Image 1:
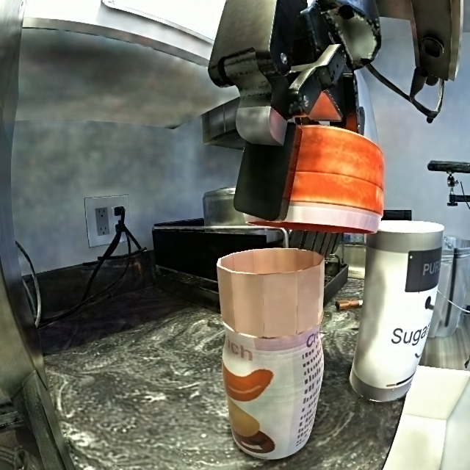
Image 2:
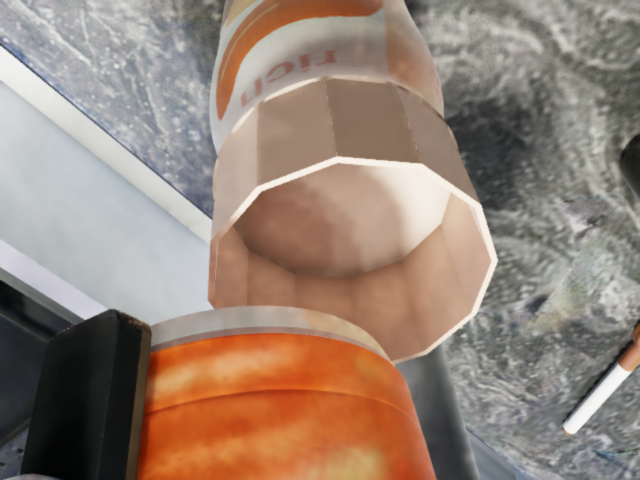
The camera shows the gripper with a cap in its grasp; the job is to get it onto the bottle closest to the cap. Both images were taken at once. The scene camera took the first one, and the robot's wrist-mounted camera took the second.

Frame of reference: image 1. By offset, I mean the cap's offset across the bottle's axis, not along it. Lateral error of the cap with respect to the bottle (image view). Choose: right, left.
Right

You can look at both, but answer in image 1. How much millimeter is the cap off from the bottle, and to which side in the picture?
22.6 mm to the right

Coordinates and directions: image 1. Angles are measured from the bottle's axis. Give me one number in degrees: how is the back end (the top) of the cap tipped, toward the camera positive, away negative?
-9°

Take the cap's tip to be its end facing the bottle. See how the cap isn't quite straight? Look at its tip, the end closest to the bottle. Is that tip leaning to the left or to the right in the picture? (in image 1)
Left

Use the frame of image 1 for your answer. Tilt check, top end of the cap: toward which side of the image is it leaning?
Right

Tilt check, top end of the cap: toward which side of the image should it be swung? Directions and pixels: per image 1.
Left

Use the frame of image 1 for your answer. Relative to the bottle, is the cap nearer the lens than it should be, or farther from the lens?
Nearer

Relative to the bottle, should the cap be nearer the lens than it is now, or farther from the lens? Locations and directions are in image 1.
Farther
